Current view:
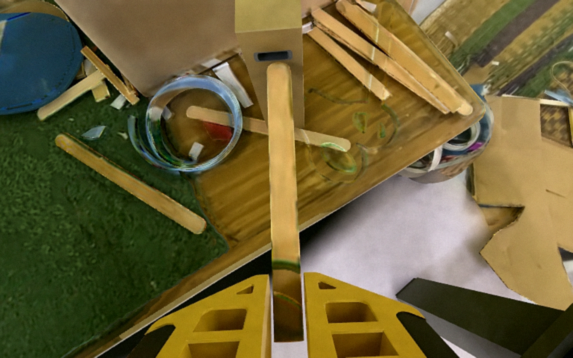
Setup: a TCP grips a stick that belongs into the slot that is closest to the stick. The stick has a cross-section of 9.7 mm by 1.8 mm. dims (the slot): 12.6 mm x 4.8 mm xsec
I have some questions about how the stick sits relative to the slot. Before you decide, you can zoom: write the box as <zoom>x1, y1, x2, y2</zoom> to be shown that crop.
<zoom>230, 40, 340, 150</zoom>
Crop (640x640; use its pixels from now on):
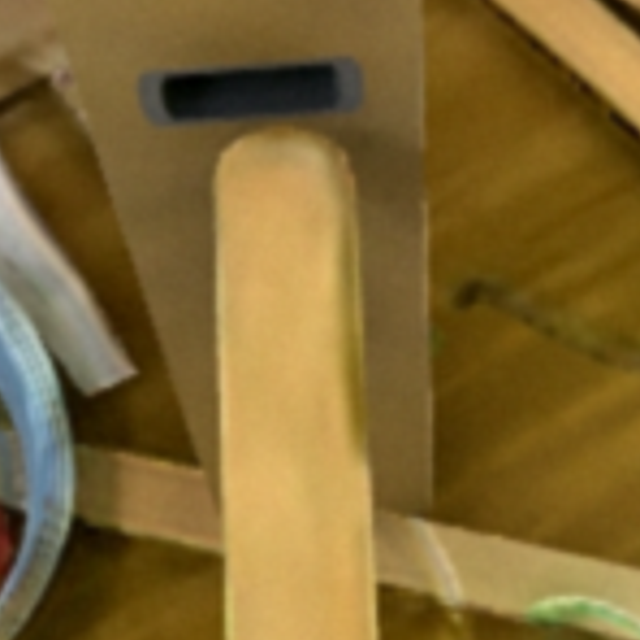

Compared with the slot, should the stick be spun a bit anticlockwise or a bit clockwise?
anticlockwise

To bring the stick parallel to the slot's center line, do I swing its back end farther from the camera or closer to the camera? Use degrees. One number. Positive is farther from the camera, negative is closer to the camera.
0

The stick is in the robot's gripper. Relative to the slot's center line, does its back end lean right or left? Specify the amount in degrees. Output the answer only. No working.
0°

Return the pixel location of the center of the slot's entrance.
(251, 92)

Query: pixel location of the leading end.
(282, 130)

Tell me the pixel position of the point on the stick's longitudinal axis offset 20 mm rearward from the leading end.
(292, 395)

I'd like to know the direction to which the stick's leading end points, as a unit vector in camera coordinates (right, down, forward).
[-0.04, -0.97, 0.23]

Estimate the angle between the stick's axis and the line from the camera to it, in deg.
54

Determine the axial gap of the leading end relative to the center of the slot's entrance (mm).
3

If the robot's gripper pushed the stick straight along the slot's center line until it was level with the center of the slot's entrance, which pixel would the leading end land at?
(281, 86)

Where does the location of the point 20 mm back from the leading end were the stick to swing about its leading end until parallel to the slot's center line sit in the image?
(290, 394)
